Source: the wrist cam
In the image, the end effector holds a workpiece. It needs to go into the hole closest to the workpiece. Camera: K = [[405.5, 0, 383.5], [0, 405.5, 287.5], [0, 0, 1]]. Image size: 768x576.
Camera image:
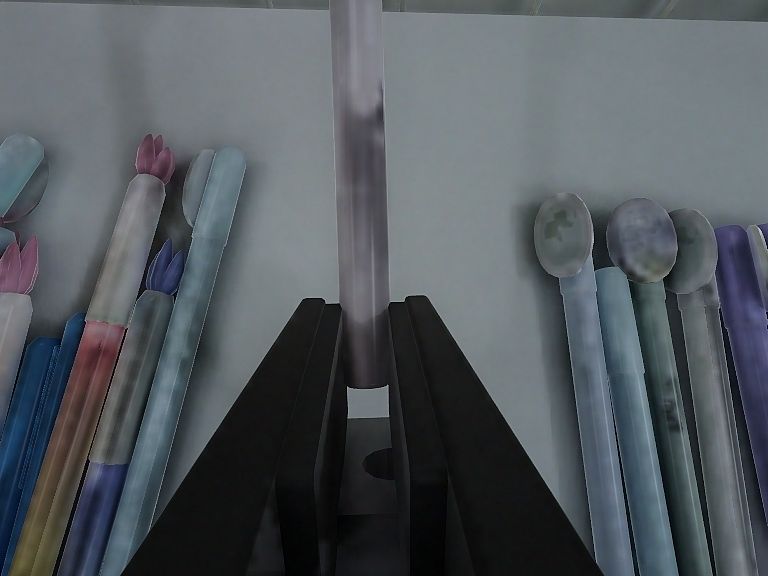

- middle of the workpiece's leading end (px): (367, 384)
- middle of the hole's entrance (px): (394, 462)
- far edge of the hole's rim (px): (393, 447)
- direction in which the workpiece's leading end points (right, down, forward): [0.03, 1.00, -0.04]
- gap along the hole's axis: 10.3 mm
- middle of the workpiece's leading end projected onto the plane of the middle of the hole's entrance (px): (369, 442)
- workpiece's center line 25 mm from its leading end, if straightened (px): (363, 239)
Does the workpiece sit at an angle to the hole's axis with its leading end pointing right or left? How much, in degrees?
0°
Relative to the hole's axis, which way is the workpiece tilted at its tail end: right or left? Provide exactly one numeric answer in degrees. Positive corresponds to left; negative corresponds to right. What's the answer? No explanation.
0
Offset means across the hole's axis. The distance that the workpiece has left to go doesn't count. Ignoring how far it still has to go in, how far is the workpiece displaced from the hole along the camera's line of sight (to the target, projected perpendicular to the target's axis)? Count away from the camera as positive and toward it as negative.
+7.3 mm
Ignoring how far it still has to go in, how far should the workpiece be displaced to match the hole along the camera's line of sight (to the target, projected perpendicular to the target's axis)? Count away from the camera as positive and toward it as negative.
-7.3 mm
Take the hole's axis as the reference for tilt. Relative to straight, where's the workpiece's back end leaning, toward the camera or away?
It's leaning away from the camera.
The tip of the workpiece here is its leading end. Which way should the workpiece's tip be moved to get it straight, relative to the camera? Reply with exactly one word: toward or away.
away
